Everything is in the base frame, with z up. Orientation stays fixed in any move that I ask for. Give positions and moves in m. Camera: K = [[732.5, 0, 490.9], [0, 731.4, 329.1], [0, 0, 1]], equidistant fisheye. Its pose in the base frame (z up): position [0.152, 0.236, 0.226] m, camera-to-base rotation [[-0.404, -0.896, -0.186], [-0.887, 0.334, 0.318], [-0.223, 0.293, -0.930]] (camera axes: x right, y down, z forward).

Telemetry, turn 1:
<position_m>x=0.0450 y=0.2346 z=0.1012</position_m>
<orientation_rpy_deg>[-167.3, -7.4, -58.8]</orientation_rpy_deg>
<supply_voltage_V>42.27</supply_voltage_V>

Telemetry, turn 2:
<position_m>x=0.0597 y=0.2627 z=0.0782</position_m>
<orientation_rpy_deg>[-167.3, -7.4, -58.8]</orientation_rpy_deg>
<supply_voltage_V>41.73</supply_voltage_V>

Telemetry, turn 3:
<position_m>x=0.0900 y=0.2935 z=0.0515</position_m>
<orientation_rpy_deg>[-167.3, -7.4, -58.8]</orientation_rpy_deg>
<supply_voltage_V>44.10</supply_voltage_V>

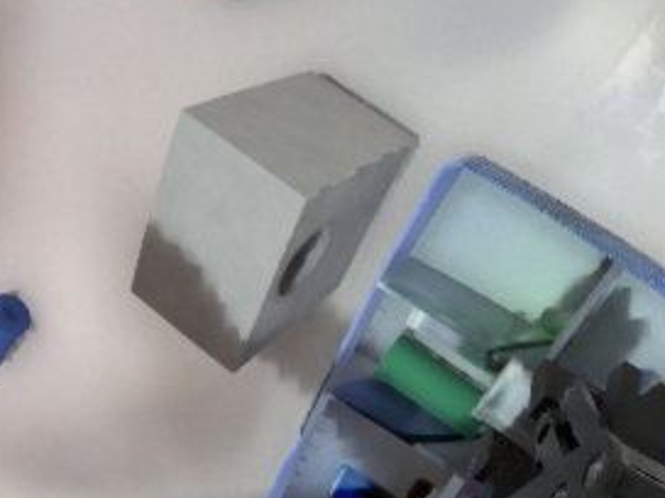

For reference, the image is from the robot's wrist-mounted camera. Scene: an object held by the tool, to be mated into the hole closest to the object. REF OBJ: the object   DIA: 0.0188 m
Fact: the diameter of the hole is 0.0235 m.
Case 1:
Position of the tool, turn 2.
x=0.0597 y=0.2627 z=0.0782
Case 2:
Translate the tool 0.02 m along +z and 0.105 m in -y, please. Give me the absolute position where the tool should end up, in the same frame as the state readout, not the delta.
x=0.0900 y=0.1885 z=0.0715
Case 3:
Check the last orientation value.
[-167.3, -7.4, -58.8]
